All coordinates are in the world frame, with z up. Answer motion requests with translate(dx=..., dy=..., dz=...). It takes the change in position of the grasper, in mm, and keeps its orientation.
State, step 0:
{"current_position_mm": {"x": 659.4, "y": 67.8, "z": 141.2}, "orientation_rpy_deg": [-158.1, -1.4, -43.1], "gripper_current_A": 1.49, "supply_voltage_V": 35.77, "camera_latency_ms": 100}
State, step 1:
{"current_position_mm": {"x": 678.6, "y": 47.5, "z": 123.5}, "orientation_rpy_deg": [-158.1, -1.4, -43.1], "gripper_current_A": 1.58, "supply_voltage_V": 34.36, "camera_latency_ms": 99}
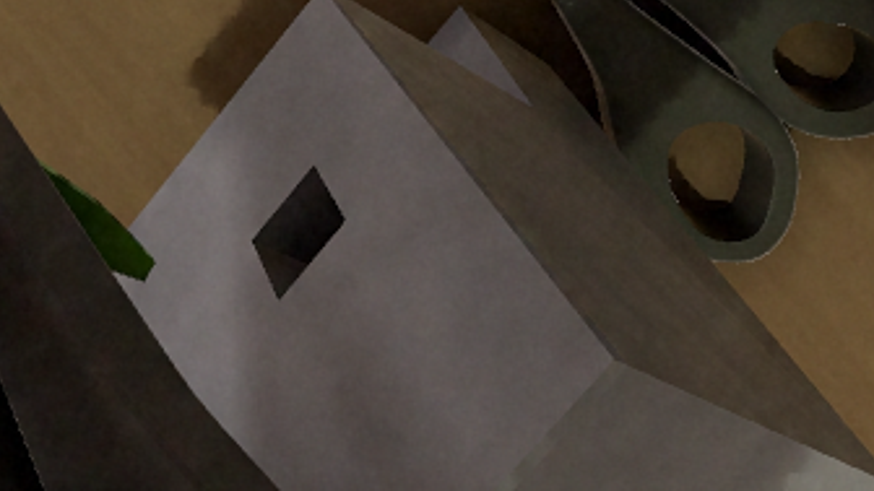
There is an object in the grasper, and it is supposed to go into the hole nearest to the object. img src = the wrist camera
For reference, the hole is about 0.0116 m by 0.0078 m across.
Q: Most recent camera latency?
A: 99 ms
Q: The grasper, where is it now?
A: {"x": 678.6, "y": 47.5, "z": 123.5}
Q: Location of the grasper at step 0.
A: {"x": 659.4, "y": 67.8, "z": 141.2}
